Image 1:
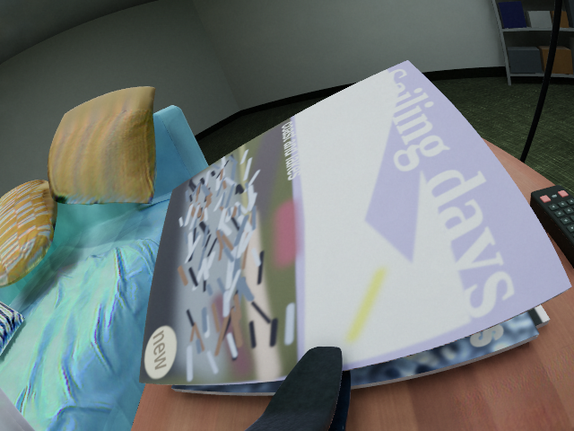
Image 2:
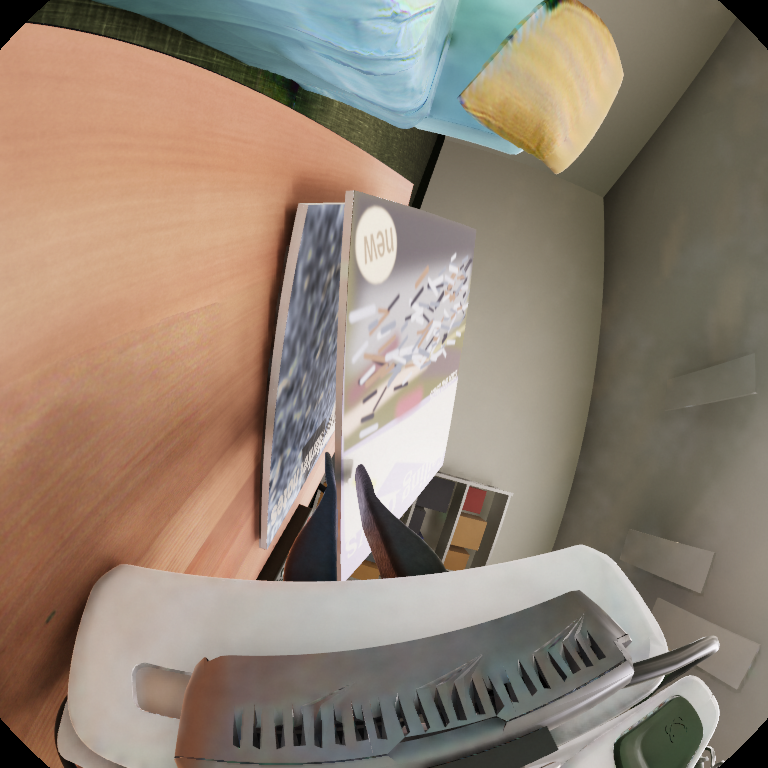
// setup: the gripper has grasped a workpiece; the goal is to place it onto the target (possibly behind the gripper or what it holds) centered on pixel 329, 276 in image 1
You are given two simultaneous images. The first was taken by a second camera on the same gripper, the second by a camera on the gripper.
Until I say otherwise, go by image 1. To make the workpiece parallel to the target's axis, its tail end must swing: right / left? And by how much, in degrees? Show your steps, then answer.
Leading end at [282, 217]
10 mm back along its center line: [274, 209]
If it were straight, that would be at [277, 204]
The difference has a component of 4.2 px left
At about 1.6 px/mm, that's 4.2 / 1.6 = 2.6 mm
Its tail end leans asin(2.6 / 10) = 15° that way, so its leading end points right
Final answer: right, 15 degrees
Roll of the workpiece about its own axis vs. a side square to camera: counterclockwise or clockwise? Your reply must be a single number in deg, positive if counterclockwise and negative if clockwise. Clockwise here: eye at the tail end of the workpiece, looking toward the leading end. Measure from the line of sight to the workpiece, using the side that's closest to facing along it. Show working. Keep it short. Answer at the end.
Across its leading end, its midline runs from [158, 271] to [474, 134]
Square to the camera, that would run from [161, 345] to [404, 90]
So it's rolled about 32° clockwise
Final answer: -32
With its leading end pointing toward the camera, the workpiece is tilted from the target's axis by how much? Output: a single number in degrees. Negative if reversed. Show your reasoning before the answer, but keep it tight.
Leading end at [282, 217]
10 mm back along its center line: [274, 209]
If it were straight, that would be at [277, 204]
The difference has a component of 2.1 px toward the camera
At about 0.71 px/mm, that's 2.1 / 0.71 = 3.0 mm
Its tail end leans asin(3.0 / 10) = 17° that way, so its leading end points away from the camera
Final answer: -17
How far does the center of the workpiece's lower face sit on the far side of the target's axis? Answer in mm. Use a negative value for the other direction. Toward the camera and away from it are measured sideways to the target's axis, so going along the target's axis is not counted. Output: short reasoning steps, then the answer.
Image 1: leading end at [282, 217], target at [329, 276]
Image 2: leading end at [413, 388], target at [326, 364]
Let g be the gap along the axis, d the offset away from image 1's camera, and s the offset to the right in image 1
s ≈ -14.9 mm
In image 1 it looks 45.5 mm out along the axis: 0.73 g + 0.68 d + 0.03 s = 45.5
In image 2 it looks 69.6 mm out along the axis: 0.97 g + 0.17 d + 0.15 s = 69.6
Solving: g = 76.6 mm, d = -14.7 mm
Final answer: -14.7
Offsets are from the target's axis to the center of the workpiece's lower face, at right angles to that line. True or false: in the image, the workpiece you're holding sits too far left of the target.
True
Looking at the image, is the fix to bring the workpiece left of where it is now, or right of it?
The fix is to bring it right.
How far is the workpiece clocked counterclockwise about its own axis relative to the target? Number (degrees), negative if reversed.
-2
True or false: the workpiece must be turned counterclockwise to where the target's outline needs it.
True
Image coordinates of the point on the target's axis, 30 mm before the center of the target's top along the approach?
[319, 250]
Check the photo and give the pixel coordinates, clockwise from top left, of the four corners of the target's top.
[216, 241], [438, 178], [548, 328], [158, 398]
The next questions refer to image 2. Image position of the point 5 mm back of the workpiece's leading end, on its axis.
[419, 390]
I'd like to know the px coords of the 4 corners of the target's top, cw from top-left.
[304, 183], [386, 204], [336, 427], [267, 553]
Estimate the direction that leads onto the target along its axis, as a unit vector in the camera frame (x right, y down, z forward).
[-0.96, -0.29, 0.06]
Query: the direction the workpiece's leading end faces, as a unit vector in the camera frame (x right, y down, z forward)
[-0.86, -0.25, 0.44]
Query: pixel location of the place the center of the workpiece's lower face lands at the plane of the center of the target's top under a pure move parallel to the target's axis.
[321, 360]
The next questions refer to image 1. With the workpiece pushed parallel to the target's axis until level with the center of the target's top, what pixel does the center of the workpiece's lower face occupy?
[317, 294]
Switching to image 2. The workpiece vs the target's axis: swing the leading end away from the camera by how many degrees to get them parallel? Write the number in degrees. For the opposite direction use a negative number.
-23
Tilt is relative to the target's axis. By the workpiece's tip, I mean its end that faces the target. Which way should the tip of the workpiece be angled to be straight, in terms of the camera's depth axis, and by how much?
Toward the camera, 23°
